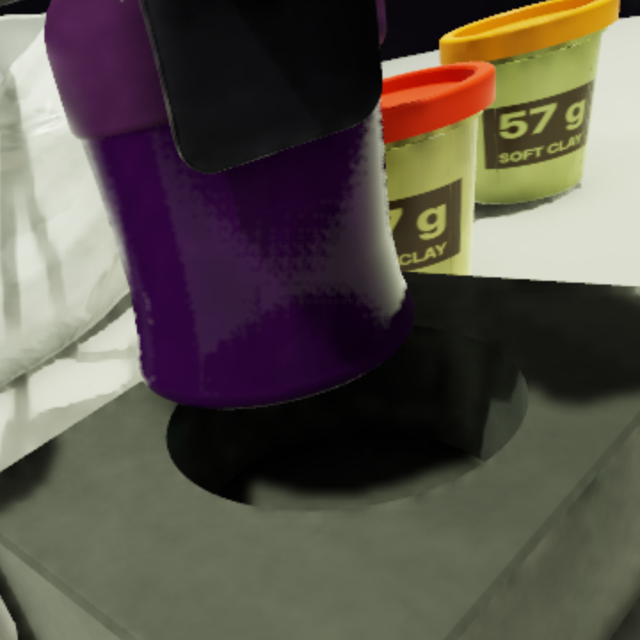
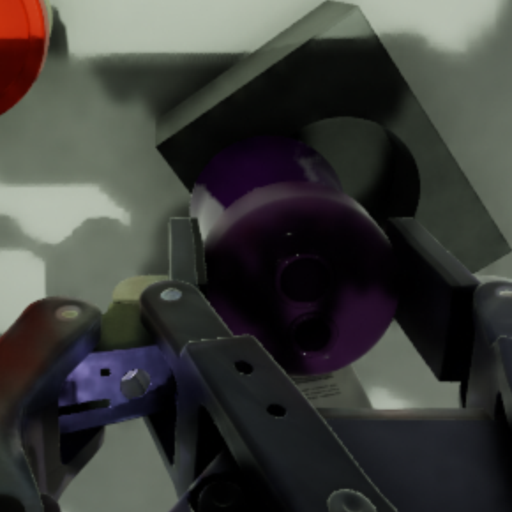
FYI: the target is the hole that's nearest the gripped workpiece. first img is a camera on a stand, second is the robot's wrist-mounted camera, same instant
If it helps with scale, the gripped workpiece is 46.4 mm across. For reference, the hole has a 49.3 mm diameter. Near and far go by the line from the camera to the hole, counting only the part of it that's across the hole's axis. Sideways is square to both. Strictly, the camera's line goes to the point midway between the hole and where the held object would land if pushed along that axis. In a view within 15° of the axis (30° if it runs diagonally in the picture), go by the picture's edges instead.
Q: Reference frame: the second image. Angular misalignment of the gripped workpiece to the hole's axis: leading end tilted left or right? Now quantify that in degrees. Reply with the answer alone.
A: 0 degrees
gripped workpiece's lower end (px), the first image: [269, 341]
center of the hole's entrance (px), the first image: [330, 401]
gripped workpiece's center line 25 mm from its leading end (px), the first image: [241, 196]
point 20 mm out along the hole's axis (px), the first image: [310, 271]
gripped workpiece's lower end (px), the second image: [265, 207]
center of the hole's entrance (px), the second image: [338, 195]
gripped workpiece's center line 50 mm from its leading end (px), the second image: [298, 284]
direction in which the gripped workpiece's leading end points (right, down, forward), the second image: [0.03, -0.28, 0.96]
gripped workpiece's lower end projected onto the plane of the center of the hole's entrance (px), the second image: [264, 206]
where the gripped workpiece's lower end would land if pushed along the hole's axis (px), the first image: [271, 349]
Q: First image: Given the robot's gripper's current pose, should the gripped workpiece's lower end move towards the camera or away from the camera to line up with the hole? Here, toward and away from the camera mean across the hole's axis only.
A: towards
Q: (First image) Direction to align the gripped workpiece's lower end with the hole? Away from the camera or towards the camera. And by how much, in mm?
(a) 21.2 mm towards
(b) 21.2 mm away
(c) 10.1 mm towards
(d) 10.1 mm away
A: a
